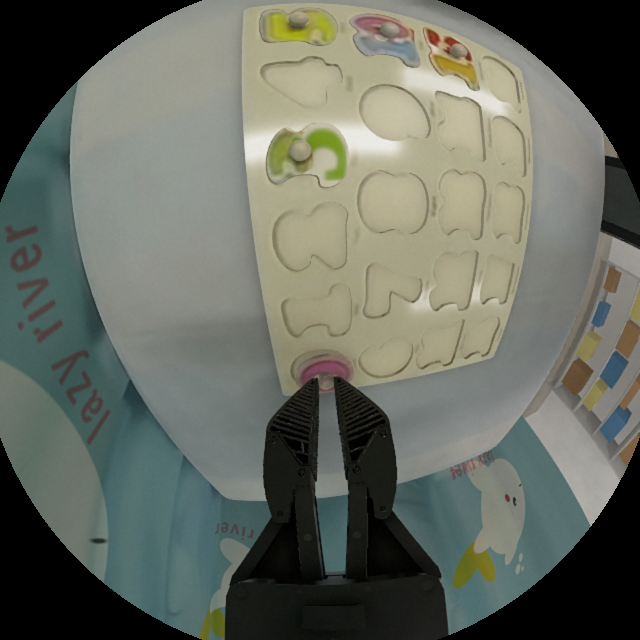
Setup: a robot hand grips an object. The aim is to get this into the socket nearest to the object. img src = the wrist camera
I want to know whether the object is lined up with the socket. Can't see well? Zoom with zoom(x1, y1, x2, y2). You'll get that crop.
zoom(270, 280, 390, 400)
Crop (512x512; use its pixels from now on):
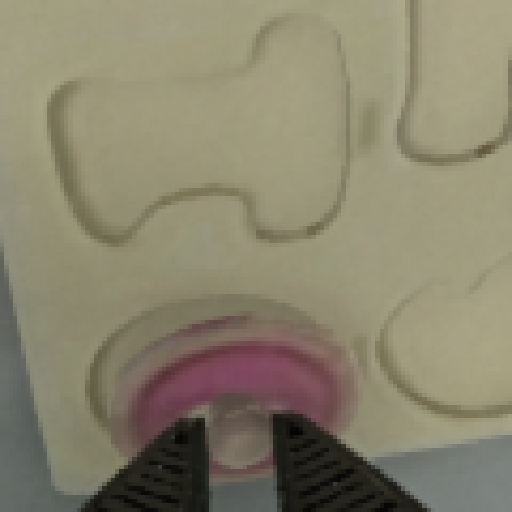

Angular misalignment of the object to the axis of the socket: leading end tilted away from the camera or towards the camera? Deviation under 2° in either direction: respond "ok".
towards

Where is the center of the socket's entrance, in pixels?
[213, 384]

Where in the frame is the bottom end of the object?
[235, 401]

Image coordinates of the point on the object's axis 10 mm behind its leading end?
[244, 443]

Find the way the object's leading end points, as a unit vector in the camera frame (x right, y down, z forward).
[-0.15, -0.54, 0.83]

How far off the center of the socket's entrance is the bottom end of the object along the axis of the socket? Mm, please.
5.3 mm

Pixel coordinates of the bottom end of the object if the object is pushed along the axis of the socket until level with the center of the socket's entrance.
[231, 381]

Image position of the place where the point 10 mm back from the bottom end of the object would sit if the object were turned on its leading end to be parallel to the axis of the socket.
[243, 441]
